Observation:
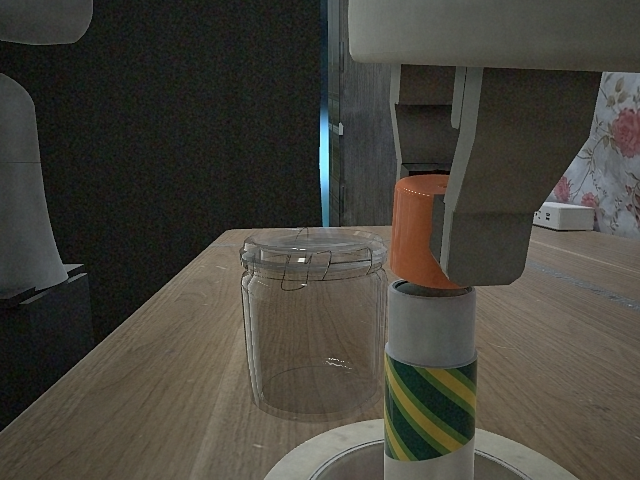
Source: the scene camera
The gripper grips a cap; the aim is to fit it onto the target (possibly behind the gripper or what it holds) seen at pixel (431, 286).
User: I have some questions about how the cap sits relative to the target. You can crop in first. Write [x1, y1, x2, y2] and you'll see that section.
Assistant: [350, 160, 520, 330]
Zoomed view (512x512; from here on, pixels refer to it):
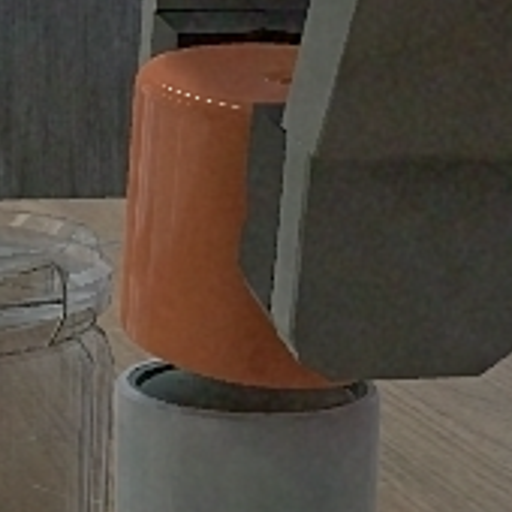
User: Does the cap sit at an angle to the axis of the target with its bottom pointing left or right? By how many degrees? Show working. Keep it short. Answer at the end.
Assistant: Bottom at (260,325)
20 mm back along its center line: (281,121)
If it were straight, that would be at (265,113)
The difference has a component of 16.3 px right
At about 11.34 px/mm, that's 16.3 / 11.34 = 1.4 mm
Its upper end leans asin(1.4 / 20) = 4° that way, so its bottom points left
Answer: left, 4°
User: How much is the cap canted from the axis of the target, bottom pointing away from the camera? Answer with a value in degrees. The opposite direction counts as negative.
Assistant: 11
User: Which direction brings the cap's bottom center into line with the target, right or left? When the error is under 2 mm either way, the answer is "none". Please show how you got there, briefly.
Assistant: Bottom at (260,325), target at (245,381)
Gap along the axis ≈ 5.2 mm
Pushed straight on, it lands at (259,379)
Its miss has a component of 13.8 px right
Scale that way ≈ 10.84 px/mm
Offset = 13.8 / 10.84 = 1.3 mm
Answer: none
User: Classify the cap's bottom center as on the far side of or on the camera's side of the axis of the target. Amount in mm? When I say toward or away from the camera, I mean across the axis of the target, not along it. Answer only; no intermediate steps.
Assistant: far side, 1.1 mm
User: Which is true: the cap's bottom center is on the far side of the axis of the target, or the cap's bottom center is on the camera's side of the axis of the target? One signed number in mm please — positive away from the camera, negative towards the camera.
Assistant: 1.1
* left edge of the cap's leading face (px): (119,311)
